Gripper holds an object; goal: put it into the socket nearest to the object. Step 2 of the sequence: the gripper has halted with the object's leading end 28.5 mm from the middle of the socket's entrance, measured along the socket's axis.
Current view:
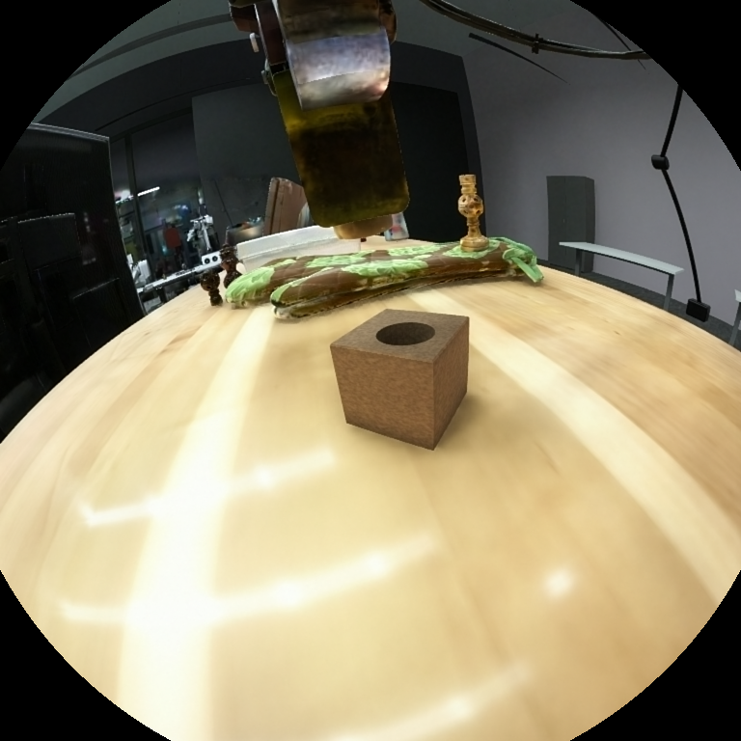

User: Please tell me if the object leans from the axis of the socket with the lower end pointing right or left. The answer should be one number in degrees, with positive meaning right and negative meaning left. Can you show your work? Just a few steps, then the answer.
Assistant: Lower end at [365, 232]
10 mm back along its center line: [356, 197]
If it were straight, that would be at [360, 196]
The difference has a component of 2.9 px left
At about 3.94 px/mm, that's 2.9 / 3.94 = 0.7 mm
Its back end leans asin(0.7 / 10) = 4° that way, so its lower end points right
Final answer: 4
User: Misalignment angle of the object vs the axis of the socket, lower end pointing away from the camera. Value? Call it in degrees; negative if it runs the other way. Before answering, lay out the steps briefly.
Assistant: If it were straight, the object would be seen about 88° from end-on
It's seen about 76° from end-on
Its back end leans 88 - 76 = 12° toward the camera, so its lower end points away from the camera
Final answer: 12
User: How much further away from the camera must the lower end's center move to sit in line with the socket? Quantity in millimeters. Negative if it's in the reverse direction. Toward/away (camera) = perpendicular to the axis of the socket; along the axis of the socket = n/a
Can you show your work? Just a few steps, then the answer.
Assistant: Lower end at [365, 232], socket at [405, 332]
Gap along the axis ≈ 28.5 mm
Pushed straight in, it lands at [378, 331]
Its miss has a component of 4.1 px away from the camera
Scale that way ≈ 1.31 px/mm
Offset = 4.1 / 1.31 = 3.1 mm
Final answer: -3.1
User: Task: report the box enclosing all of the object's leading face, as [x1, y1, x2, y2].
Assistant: [336, 224, 394, 242]
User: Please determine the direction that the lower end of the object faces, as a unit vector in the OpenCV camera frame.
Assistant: [0.20, 0.73, 0.66]
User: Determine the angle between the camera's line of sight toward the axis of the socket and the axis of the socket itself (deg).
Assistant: 68 degrees
